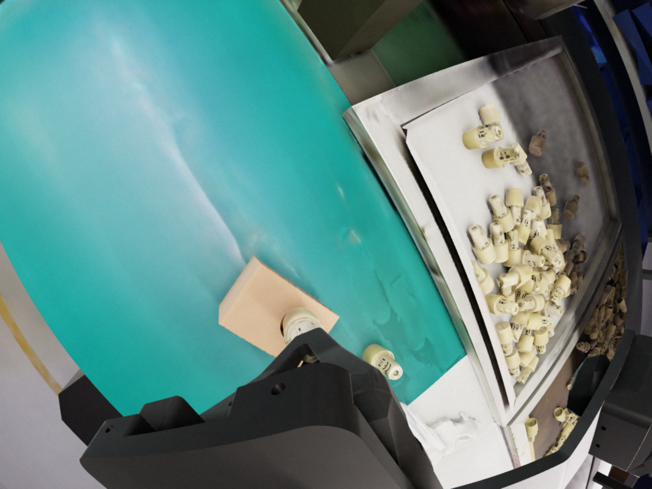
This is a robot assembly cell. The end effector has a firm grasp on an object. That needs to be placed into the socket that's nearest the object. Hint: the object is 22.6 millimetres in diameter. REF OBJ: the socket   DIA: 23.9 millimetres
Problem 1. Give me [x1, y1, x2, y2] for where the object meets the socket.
[230, 240, 340, 350]
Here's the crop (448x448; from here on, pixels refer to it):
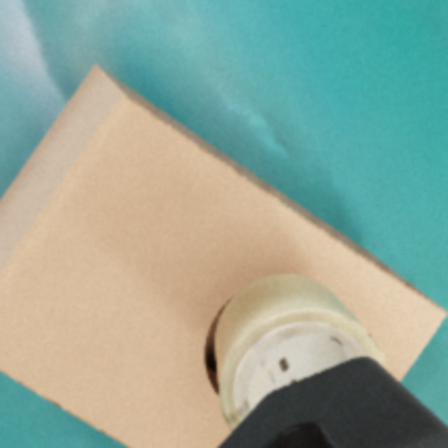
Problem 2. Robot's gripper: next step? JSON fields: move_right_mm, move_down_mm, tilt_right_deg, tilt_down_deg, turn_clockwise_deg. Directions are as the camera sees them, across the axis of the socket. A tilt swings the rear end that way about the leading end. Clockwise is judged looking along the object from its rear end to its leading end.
{"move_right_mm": 2.1, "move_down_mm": 5.6, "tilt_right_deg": 6, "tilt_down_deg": -2, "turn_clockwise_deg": 0}
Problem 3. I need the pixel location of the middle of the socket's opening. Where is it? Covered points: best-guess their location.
(279, 350)
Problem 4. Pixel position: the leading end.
(282, 337)
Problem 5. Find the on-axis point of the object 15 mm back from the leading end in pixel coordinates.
(299, 376)
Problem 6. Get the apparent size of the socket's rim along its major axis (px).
153 px
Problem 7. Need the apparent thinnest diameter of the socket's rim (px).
139 px
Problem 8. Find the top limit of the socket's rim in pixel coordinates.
(278, 276)
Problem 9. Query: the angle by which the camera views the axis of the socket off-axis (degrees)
23°
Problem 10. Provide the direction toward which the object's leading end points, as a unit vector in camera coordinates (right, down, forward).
[-0.23, -0.11, 0.97]
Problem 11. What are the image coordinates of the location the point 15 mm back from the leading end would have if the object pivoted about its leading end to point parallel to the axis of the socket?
(309, 371)
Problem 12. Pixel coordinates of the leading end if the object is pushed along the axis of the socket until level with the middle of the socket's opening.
(265, 317)
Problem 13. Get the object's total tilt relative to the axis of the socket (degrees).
6°
